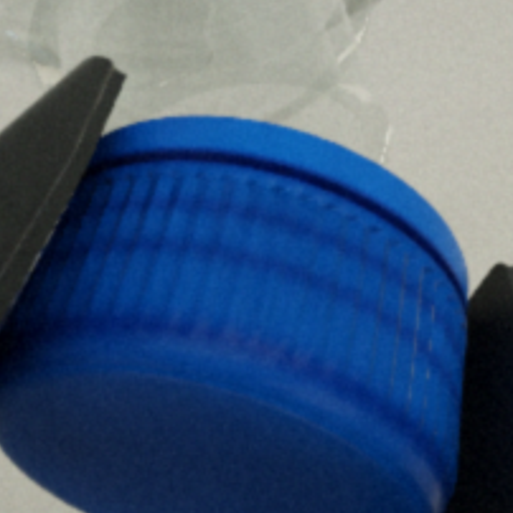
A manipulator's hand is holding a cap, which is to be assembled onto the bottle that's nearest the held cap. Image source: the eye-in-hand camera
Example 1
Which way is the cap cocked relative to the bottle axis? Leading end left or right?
right
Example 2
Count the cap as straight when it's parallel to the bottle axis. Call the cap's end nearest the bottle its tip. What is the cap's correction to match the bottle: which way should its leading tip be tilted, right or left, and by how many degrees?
Left, 23 degrees
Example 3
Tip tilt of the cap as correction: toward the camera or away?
As correction, the tip should be tilted 4° toward the camera.
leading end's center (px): [253, 255]
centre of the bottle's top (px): [236, 176]
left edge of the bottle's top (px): [75, 214]
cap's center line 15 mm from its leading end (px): [205, 455]
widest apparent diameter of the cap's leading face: 425 px
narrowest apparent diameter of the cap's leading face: 234 px
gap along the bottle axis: 7.7 mm
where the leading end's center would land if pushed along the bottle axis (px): [235, 173]
